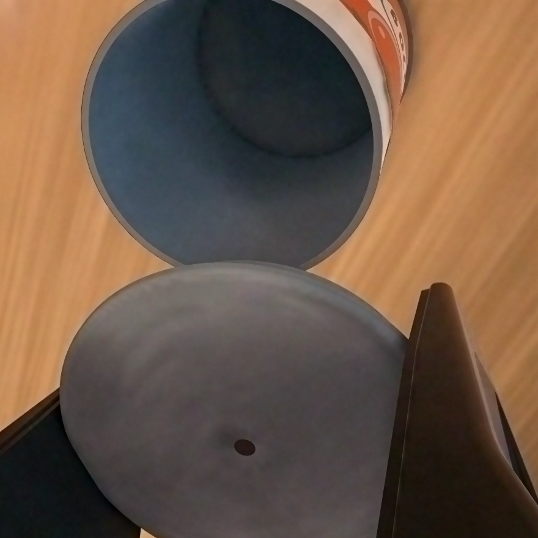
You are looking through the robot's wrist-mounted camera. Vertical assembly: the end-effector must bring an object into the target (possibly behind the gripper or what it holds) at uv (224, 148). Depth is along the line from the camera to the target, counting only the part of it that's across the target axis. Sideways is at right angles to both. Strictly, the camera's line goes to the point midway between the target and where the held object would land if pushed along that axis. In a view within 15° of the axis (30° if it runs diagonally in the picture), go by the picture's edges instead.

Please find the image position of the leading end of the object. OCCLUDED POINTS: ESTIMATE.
(257, 406)
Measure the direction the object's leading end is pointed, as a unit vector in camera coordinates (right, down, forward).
[0.24, -0.54, 0.81]
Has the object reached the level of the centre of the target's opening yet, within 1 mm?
no
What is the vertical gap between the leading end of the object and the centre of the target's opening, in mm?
29 mm
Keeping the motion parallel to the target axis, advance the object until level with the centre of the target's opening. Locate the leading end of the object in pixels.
(301, 289)
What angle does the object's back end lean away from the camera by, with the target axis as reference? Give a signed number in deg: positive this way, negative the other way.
0
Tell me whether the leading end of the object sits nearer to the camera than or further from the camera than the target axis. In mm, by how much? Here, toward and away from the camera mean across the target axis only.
further, 15 mm
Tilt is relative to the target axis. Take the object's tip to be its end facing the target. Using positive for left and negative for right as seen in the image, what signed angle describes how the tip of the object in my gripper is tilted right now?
2°
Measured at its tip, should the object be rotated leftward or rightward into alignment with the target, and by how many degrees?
Rightward, 2°
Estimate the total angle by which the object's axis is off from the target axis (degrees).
2°
